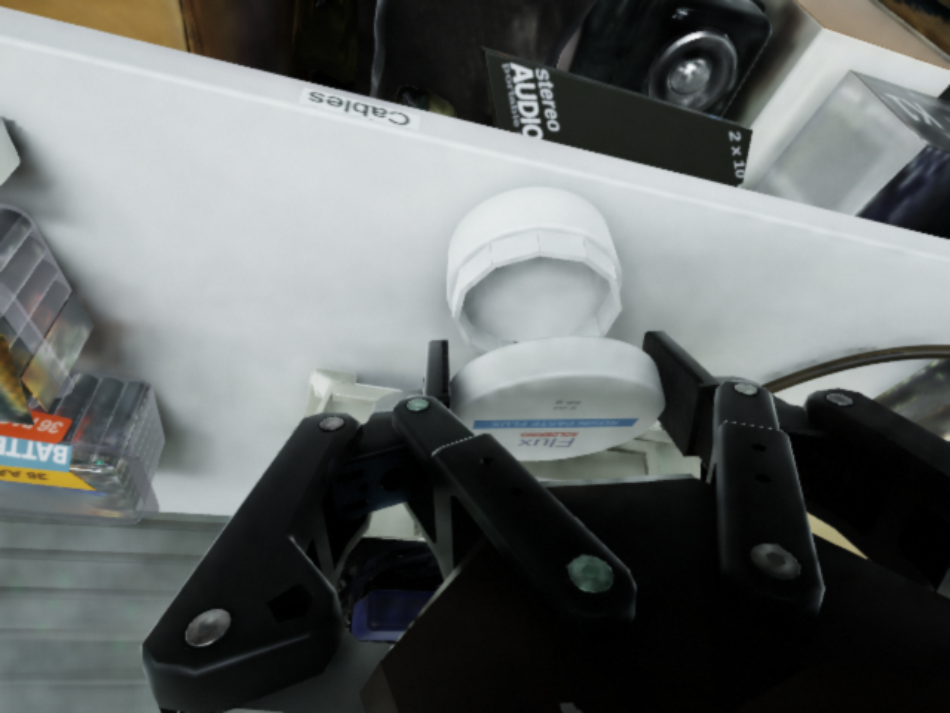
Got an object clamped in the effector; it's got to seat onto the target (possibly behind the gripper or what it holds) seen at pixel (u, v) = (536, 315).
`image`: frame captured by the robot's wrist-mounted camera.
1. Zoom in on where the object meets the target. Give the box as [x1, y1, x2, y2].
[430, 210, 740, 520]
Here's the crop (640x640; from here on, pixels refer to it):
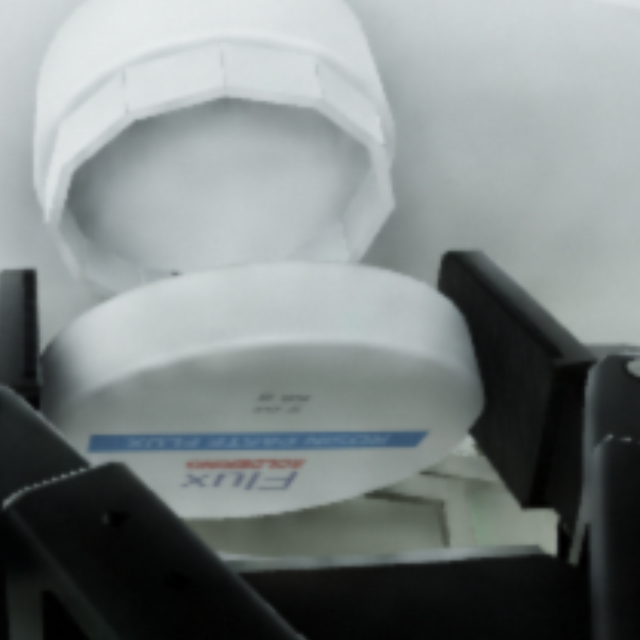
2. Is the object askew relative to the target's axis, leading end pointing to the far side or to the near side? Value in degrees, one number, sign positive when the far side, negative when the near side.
-6.7
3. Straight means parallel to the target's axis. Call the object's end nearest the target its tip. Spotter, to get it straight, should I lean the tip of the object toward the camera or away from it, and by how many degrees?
Away from the camera, 6.7°
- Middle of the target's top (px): [219, 217]
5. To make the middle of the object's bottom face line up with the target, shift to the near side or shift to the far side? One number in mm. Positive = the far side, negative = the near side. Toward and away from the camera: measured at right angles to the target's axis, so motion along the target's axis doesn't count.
-0.7
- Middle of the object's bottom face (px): [245, 369]
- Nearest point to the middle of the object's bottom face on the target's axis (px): [240, 367]
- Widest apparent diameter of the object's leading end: 437 px
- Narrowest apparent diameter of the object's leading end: 189 px
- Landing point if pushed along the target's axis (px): [224, 220]
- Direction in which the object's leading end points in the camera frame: [-0.06, -0.86, 0.50]
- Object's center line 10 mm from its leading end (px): [254, 431]
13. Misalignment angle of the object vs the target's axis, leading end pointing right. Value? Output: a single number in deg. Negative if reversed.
-0.3
